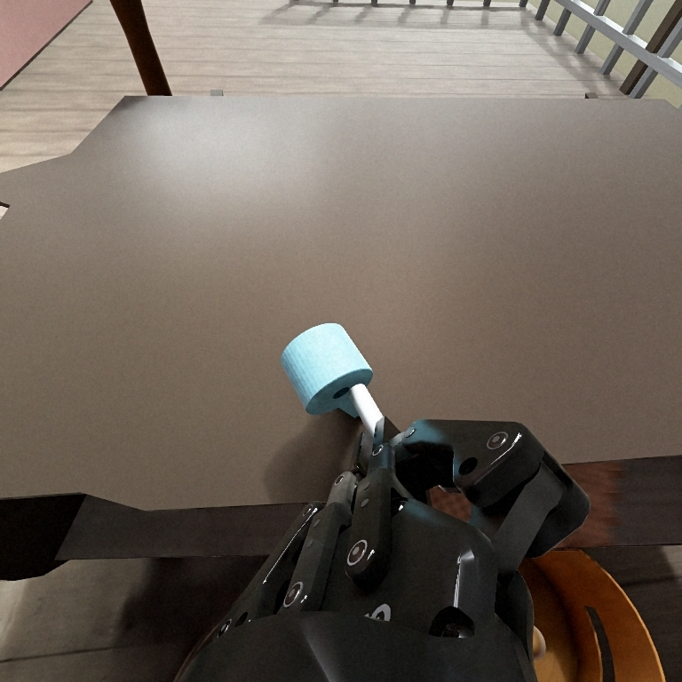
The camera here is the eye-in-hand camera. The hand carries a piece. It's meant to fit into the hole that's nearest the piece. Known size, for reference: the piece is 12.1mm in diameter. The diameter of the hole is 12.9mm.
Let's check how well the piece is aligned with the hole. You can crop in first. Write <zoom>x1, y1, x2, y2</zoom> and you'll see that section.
<zoom>310, 350, 410, 450</zoom>
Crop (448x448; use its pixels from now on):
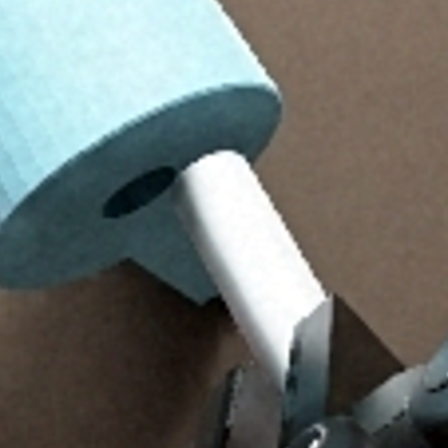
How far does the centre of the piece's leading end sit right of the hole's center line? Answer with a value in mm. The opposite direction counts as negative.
9.5
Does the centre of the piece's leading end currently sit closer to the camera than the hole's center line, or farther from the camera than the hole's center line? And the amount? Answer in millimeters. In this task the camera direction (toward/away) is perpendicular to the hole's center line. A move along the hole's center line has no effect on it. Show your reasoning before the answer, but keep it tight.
Leading end at (207, 178), hole at (139, 192)
Gap along the axis ≈ 6.4 mm
Pushed straight in, it lands at (184, 142)
Its miss has a component of 17.9 px closer to the camera
Scale that way ≈ 2.28 px/mm
Offset = 17.9 / 2.28 = 7.9 mm
=> closer, 7.9 mm
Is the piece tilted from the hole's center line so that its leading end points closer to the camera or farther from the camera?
farther
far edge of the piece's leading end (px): (217, 197)
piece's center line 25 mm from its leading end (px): (288, 323)
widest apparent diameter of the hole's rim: 87 px
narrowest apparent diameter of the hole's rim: 29 px
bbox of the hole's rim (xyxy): [101, 166, 176, 218]
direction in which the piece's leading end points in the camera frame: [-0.40, -0.68, 0.62]
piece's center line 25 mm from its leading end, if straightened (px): (302, 327)
